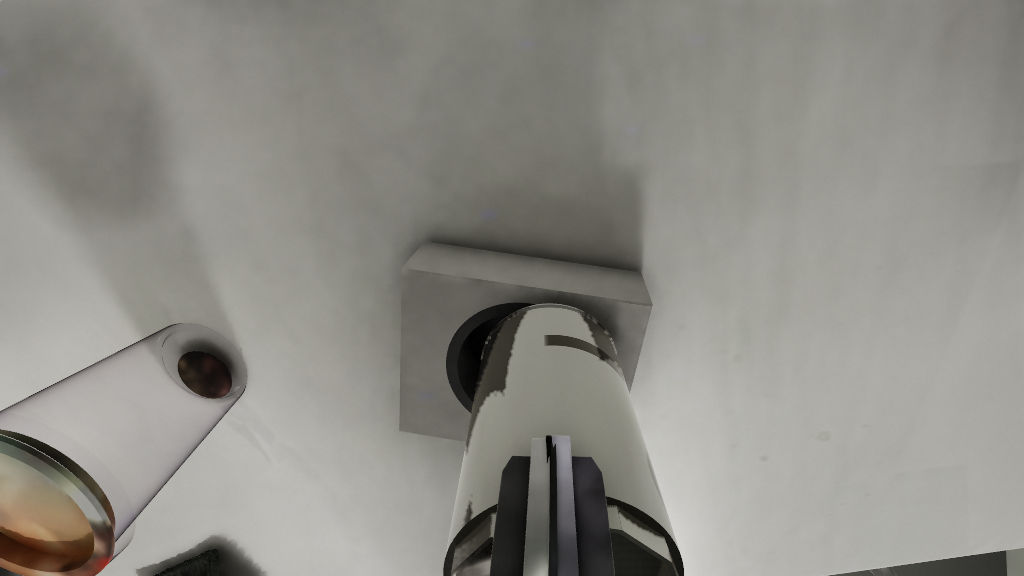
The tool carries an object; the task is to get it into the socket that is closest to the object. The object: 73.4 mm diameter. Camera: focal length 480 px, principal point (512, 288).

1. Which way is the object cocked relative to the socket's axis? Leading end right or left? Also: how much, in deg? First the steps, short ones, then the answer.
Leading end at (548, 365)
50 mm back along its center line: (552, 425)
If it were straight, that would be at (543, 426)
The difference has a component of 8.3 px right
At about 2.26 px/mm, that's 8.3 / 2.26 = 3.7 mm
Its rear end leans asin(3.7 / 50) = 4° that way, so its leading end points left
So: Left, 4°
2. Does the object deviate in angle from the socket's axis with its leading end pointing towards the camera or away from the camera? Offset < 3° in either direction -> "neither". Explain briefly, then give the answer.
If it were straight, the object would be seen about 33° from end-on
It's seen about 32° from end-on
Its rear end leans 33 - 32 = 1° towards the camera, so its leading end points away from the camera
So: neither
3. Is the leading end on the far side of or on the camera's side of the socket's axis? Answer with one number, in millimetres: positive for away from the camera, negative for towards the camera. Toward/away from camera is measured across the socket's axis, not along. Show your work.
Leading end at (548, 365), socket at (521, 372)
Gap along the axis ≈ 11.5 mm
Pushed straight in, it lands at (549, 354)
Its miss has a component of 21.6 px towards the camera
Scale that way ≈ 1.49 px/mm
Offset = 21.6 / 1.49 = 14.5 mm
So: -14.5
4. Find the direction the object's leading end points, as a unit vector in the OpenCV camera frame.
[0.04, -0.38, 0.92]
